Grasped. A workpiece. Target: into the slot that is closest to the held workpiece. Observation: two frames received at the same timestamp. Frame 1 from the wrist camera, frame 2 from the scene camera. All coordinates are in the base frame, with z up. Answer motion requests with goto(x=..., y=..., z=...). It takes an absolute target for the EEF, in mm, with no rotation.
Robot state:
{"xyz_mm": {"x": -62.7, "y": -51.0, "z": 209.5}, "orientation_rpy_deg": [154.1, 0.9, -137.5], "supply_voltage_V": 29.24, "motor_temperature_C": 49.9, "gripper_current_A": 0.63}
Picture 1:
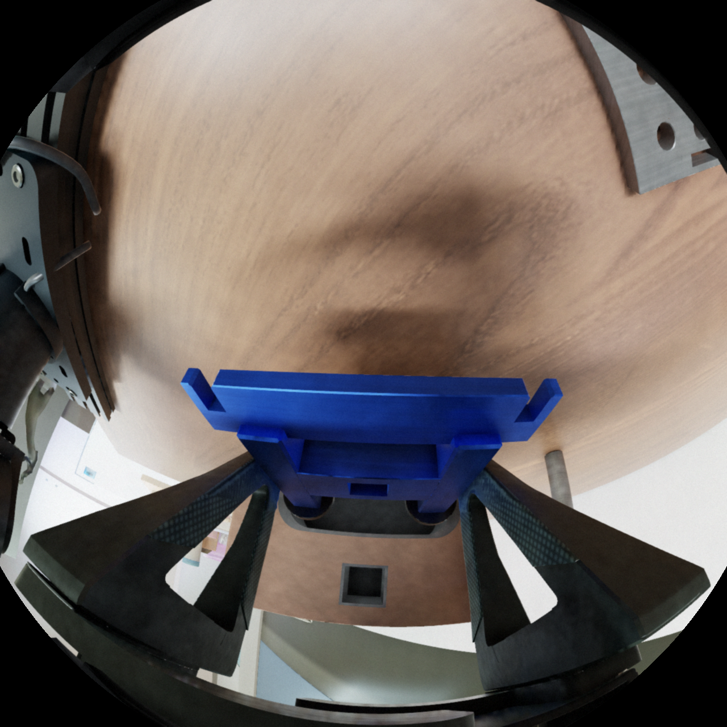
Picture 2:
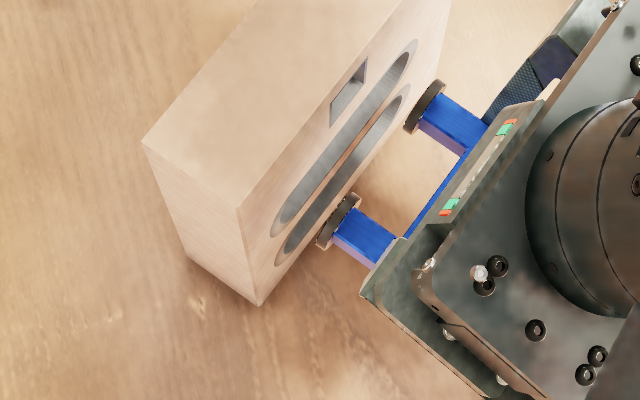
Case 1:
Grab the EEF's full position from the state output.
{"x": -62.7, "y": -51.0, "z": 209.5}
